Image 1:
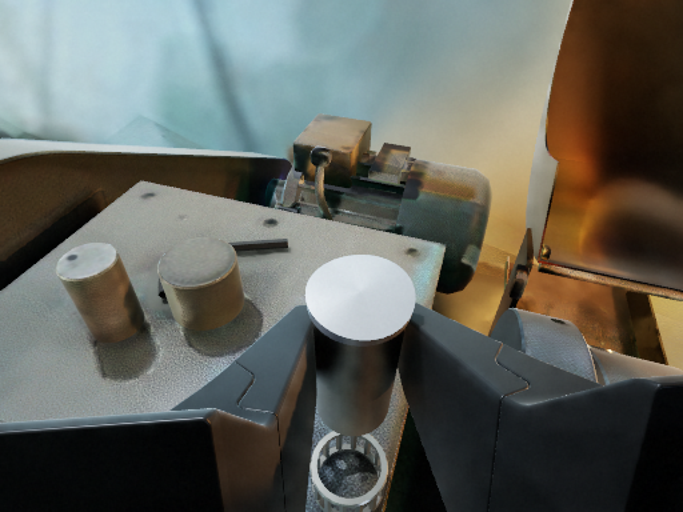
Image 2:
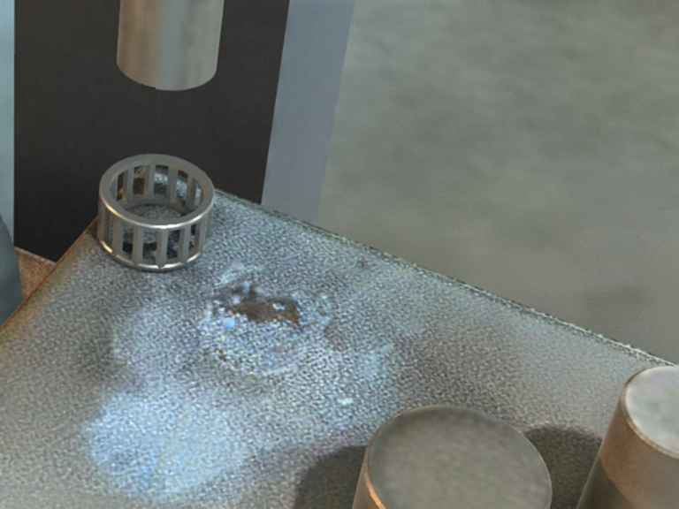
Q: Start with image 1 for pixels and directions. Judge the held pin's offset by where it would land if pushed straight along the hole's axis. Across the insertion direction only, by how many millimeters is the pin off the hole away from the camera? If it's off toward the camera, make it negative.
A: +2 mm
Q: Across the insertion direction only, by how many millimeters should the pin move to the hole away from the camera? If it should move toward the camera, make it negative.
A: -2 mm
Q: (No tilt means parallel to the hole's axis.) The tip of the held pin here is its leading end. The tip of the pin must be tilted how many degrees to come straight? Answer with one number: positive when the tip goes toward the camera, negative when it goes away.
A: +4°
